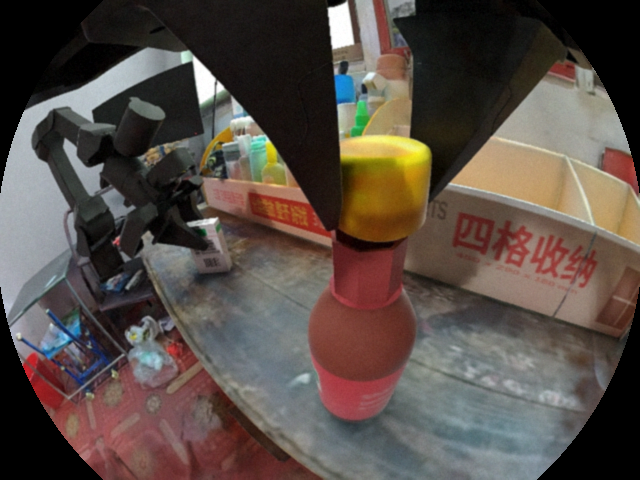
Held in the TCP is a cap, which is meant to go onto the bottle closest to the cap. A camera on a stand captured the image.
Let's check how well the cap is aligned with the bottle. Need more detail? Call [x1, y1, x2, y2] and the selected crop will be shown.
[280, 110, 480, 310]
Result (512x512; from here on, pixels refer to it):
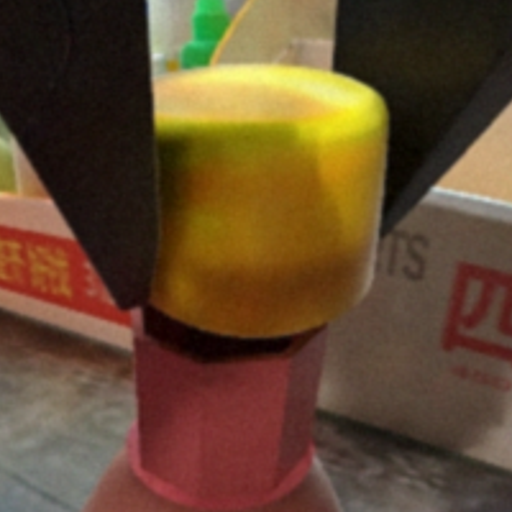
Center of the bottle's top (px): (226, 311)
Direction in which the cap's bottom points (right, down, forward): [0.14, 0.79, 0.60]
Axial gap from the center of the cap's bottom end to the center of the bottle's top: 4.9 mm

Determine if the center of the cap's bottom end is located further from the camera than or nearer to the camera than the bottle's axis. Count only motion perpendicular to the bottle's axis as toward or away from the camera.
Further
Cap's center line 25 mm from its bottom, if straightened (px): (254, 93)
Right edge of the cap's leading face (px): (365, 274)

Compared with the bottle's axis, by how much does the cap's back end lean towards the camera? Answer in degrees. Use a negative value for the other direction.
+9
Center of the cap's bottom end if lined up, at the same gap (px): (227, 280)
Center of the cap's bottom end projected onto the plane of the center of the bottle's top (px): (250, 302)
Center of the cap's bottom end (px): (251, 271)
